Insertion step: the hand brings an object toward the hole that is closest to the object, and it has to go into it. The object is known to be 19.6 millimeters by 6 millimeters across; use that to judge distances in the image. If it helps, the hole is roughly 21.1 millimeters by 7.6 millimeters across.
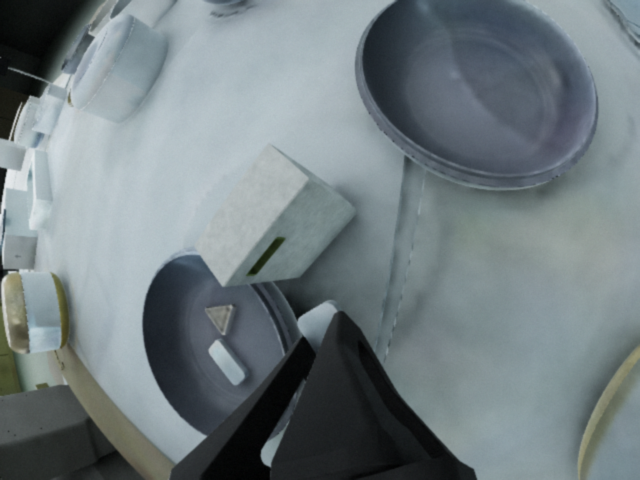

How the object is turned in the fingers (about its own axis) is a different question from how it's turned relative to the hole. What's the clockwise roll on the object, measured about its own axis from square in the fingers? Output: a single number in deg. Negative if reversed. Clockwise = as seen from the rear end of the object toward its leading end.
-1.3

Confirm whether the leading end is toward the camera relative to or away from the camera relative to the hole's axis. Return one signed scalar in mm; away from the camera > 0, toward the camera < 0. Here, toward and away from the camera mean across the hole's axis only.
4.7

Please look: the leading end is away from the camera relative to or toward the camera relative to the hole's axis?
Away

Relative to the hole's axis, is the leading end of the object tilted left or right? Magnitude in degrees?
Right, 10.5°

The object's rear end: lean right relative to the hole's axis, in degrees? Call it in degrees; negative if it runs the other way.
-10.5

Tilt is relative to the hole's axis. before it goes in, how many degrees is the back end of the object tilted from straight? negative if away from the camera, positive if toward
-10.7°

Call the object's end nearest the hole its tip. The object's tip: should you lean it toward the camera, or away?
away

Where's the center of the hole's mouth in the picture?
(265, 257)

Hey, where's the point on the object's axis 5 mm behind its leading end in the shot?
(319, 318)

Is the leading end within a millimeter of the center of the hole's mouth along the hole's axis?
No

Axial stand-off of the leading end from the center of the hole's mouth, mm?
29.9 mm

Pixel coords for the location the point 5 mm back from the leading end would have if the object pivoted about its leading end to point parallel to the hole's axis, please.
(321, 317)

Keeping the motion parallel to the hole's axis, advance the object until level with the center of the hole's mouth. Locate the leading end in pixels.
(269, 259)
